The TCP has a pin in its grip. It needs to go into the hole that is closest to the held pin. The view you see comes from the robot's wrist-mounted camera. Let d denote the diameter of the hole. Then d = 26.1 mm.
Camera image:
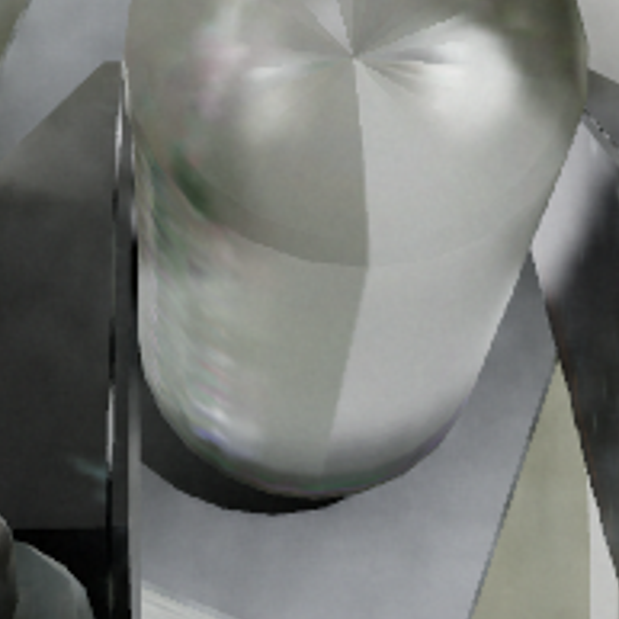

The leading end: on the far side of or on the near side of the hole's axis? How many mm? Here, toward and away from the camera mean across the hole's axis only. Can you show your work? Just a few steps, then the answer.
Leading end at (307, 335), hole at (266, 331)
Gap along the axis ≈ 2.5 mm
Pushed straight in, it lands at (304, 344)
Its miss has a component of 1.5 px to the near side
Scale that way ≈ 13.43 px/mm
Offset = 1.5 / 13.43 = 0.1 mm
Answer: near side, 0.1 mm

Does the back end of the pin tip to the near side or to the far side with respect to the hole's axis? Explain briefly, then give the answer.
Leading end at (307, 335)
30 mm back along its center line: (335, 169)
If it were straight, that would be at (351, 198)
The difference has a component of 23.8 px to the far side
At about 16.15 px/mm, that's 23.8 / 16.15 = 1.5 mm
Its back end leans asin(1.5 / 30) = 3° that way, so its leading end points to the near side
Answer: far side

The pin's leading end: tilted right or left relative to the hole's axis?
right

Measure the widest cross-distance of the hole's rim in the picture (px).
368 px

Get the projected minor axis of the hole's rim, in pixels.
351 px

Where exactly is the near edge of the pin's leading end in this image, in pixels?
(261, 495)

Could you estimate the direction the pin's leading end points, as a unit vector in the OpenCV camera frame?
[0.04, 0.44, 0.89]

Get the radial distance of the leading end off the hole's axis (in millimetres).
2.8 mm
